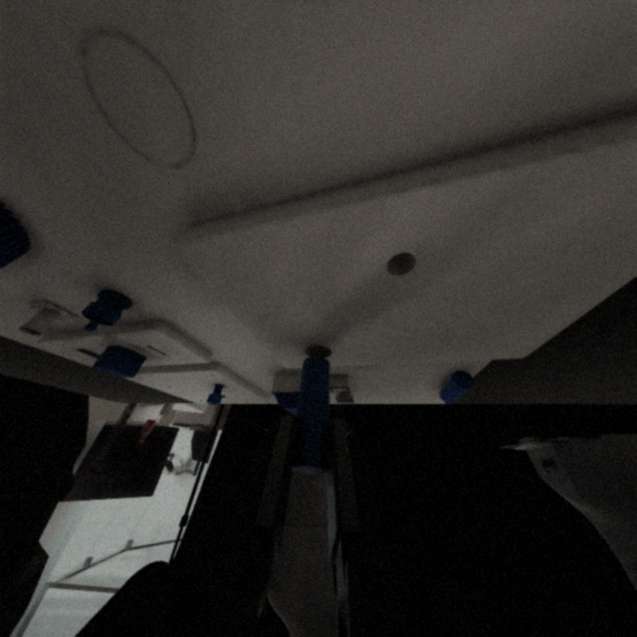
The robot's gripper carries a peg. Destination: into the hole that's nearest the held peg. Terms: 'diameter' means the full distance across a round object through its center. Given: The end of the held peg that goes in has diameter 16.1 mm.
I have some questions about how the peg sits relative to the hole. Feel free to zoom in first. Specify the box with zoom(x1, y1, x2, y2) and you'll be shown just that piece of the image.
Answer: zoom(240, 290, 440, 490)
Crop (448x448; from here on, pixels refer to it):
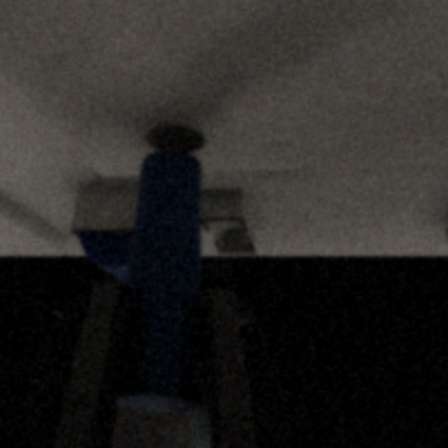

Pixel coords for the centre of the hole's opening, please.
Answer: (175, 140)

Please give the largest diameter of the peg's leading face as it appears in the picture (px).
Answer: 61 px

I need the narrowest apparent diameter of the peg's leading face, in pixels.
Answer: 35 px

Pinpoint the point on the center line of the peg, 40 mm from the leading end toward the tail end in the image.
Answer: (160, 340)

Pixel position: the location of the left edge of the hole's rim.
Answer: (145, 138)

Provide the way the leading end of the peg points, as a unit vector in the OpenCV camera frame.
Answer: [0.04, -0.67, 0.74]

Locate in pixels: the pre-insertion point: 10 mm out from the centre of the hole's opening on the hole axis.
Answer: (173, 174)

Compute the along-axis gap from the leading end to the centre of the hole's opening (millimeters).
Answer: 8.7 mm

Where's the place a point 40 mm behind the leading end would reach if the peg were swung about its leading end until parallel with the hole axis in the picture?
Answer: (159, 347)

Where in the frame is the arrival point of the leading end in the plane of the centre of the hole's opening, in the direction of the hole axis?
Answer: (173, 136)

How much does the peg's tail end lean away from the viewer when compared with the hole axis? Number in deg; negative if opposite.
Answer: -11

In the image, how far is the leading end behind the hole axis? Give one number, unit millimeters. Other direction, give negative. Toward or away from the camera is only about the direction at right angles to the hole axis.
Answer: -2.1

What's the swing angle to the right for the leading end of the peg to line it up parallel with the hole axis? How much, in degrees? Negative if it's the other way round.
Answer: 0
